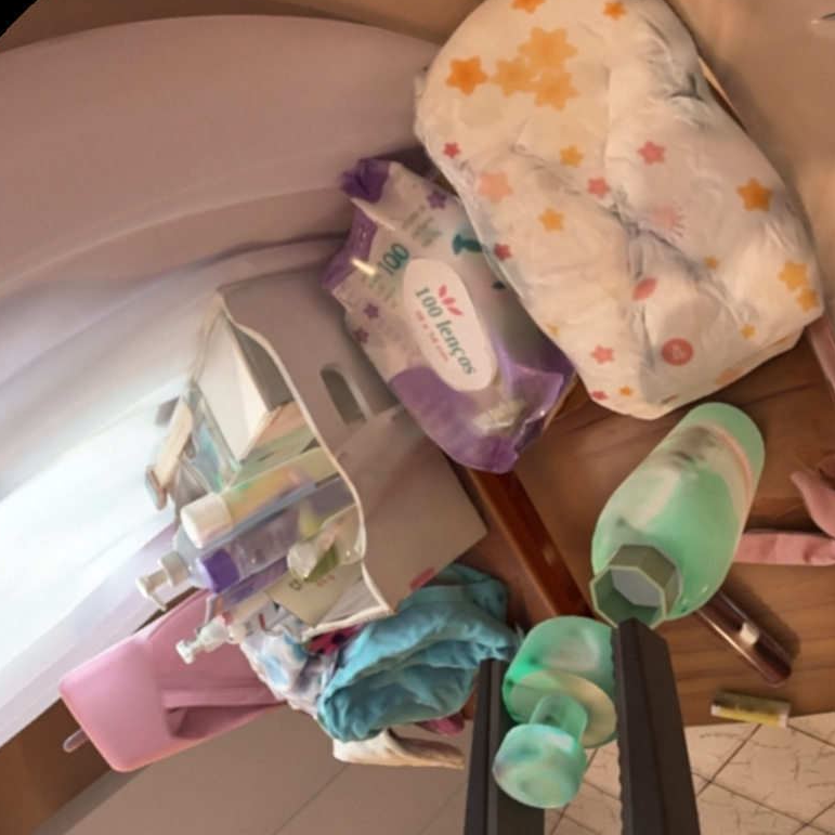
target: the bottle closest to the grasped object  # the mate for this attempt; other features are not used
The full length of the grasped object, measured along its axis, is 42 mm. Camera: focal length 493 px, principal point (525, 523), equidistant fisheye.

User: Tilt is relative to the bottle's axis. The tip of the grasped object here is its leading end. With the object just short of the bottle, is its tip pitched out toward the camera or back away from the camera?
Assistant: Back away from the camera
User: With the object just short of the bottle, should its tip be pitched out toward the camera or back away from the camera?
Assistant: Out toward the camera
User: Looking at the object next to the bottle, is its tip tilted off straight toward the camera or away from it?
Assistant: Its tip is tilted off away from the camera.
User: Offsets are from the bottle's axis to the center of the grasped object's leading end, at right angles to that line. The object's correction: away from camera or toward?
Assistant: Away from the camera.
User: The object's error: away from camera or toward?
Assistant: Toward the camera.
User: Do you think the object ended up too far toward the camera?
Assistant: Yes
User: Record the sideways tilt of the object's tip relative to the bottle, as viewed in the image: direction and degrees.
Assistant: Left, 10°
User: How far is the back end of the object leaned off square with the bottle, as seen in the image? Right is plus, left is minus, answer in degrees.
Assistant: 10°
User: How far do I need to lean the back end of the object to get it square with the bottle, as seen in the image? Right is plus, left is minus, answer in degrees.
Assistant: -10°
